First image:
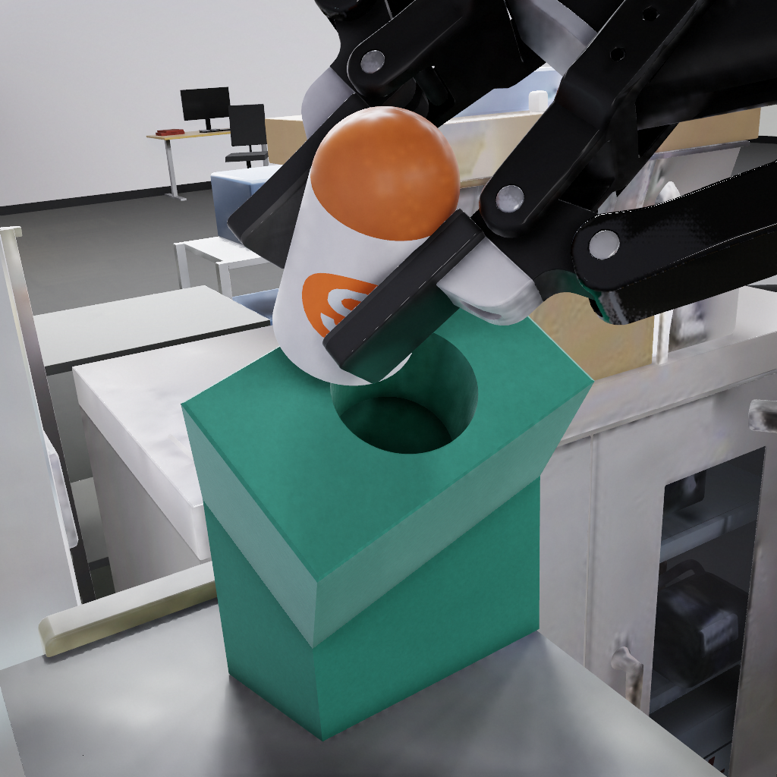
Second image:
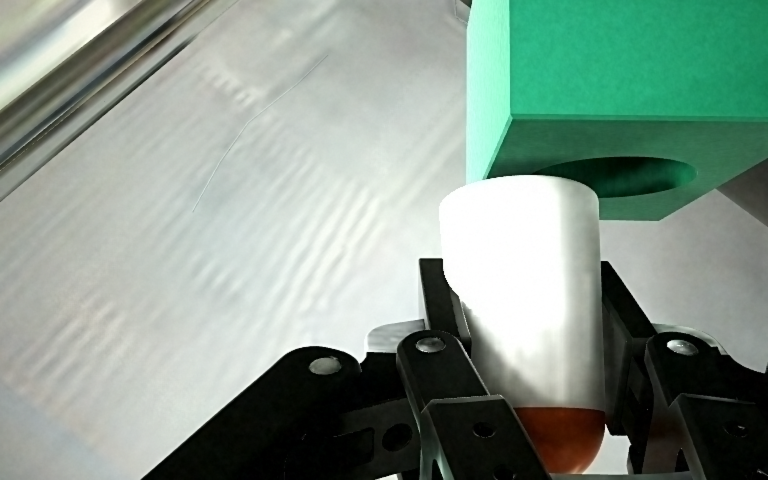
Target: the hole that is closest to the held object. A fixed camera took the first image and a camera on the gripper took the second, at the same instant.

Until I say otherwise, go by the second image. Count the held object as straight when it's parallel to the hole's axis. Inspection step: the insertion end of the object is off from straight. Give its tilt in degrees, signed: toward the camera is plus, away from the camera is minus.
-8°

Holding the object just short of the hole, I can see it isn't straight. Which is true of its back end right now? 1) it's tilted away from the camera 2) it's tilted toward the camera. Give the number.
2

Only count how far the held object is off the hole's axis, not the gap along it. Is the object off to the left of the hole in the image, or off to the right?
It's off to the left.

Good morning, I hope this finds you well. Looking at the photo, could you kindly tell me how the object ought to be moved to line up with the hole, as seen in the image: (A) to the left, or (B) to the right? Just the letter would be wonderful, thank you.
B

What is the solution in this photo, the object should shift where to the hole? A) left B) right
B

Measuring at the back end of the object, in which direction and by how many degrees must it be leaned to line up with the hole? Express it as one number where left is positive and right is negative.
+3°

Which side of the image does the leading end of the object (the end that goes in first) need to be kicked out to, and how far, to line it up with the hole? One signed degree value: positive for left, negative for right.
-3°

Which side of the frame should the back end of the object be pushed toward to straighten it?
Left
